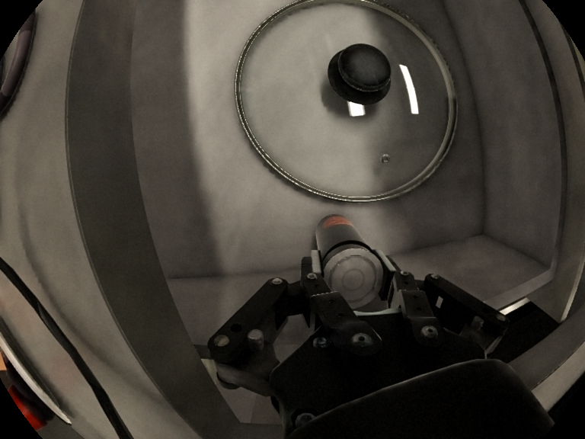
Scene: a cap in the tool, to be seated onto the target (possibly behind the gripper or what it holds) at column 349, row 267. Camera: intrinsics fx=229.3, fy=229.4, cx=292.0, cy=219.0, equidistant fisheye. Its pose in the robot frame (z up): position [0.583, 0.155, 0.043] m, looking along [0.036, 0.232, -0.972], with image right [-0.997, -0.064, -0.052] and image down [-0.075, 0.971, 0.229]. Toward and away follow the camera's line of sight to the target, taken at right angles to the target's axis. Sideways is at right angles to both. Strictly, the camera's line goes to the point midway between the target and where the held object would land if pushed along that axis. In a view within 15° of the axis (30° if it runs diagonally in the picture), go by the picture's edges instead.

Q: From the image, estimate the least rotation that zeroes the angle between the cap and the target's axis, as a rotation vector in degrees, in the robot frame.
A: [-8, 1, 0]
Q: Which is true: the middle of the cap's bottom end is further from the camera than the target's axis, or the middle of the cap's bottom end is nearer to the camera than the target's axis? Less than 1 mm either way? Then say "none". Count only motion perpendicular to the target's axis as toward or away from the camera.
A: none
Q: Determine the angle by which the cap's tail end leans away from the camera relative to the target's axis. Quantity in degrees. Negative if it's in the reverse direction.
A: -7
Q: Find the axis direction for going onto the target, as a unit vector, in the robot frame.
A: [0.00, 0.00, -1.00]
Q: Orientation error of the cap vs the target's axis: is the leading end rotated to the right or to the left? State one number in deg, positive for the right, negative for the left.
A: -4
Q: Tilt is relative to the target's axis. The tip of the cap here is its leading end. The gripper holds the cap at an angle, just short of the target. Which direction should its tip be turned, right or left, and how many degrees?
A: Right, 4 degrees
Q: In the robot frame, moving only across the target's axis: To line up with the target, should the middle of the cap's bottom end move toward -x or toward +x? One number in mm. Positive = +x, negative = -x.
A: -1.4
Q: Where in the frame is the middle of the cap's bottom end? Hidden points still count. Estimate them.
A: [349, 273]
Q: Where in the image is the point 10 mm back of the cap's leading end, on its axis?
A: [352, 278]
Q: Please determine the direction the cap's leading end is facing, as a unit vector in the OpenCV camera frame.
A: [0.03, -0.09, 1.00]
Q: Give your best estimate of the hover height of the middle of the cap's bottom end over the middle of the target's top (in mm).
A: 8.6 mm
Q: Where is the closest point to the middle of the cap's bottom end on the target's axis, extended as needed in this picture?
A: [351, 272]
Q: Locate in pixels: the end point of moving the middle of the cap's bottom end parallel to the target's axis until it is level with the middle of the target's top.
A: [347, 268]
